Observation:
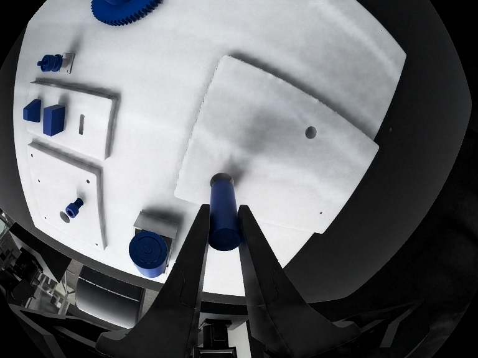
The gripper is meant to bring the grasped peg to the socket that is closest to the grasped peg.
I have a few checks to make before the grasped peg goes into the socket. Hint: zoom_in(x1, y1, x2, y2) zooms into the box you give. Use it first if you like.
zoom_in(160, 140, 280, 260)
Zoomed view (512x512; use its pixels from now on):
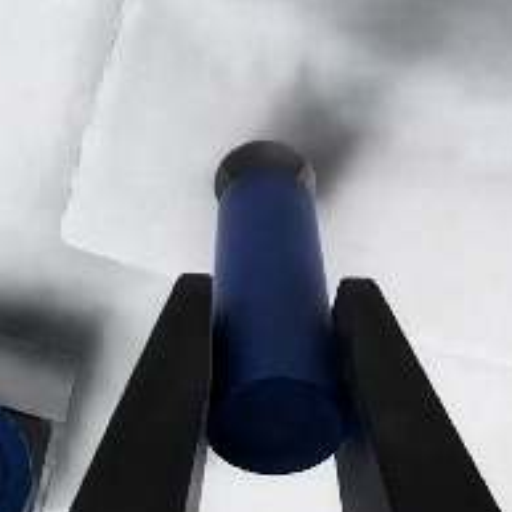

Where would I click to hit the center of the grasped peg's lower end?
(266, 212)

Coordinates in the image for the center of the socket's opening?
(264, 185)

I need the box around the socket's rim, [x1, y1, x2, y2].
[214, 141, 315, 227]

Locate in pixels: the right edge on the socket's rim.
(315, 183)

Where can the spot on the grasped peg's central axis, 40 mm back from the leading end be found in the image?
(273, 378)

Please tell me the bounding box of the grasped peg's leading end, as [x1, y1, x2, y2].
[217, 168, 315, 253]

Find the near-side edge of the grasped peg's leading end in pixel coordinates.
(265, 168)

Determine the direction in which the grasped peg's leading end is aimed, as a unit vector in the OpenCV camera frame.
[-0.10, -0.45, 0.89]

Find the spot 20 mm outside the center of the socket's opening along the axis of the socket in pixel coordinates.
(267, 253)

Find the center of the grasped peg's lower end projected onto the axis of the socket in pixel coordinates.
(265, 201)

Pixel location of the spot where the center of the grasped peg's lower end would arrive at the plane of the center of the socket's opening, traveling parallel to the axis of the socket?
(266, 196)

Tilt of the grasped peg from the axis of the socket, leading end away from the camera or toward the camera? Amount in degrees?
away, 1°

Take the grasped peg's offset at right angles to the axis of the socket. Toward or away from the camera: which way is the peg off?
Away from the camera

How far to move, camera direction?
2.1 mm toward the camera.
